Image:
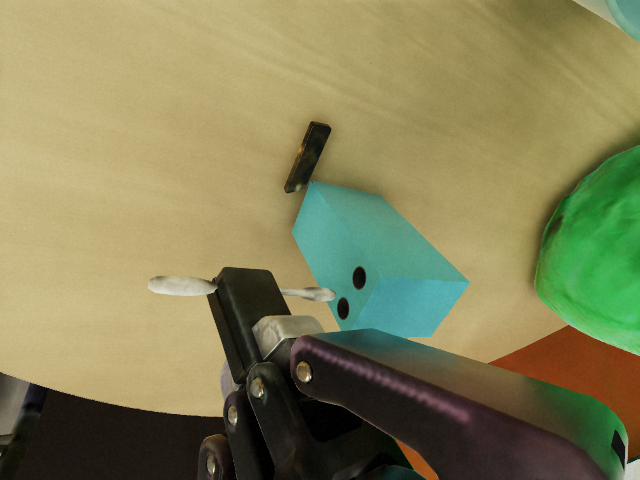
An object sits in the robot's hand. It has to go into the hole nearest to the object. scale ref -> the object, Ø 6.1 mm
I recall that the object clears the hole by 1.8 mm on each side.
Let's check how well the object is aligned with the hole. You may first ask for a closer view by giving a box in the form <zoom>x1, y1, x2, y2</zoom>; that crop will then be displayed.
<zoom>260, 240, 360, 340</zoom>
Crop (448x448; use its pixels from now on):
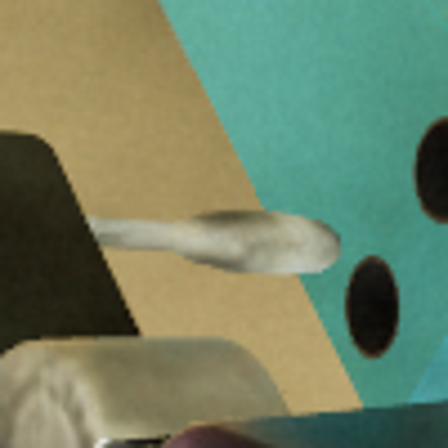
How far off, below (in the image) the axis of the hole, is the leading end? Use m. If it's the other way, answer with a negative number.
-0.0061
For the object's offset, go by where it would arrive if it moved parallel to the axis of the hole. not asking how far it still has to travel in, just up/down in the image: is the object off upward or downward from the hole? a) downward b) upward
b
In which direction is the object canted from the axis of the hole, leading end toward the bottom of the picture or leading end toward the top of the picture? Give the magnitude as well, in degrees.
1 degree down
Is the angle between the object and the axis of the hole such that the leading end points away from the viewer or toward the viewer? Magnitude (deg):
15 degrees away
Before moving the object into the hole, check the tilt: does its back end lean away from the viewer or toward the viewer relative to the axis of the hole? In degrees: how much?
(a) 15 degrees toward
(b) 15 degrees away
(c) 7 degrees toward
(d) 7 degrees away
a
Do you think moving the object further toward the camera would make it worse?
Yes
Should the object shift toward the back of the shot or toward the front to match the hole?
Toward the back
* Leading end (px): (334, 246)
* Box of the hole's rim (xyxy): [347, 260, 397, 353]
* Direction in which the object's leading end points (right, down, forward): [0.72, 0.16, 0.68]
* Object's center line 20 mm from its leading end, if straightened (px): (160, 241)
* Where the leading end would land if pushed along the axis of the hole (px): (383, 248)
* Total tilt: 15 degrees
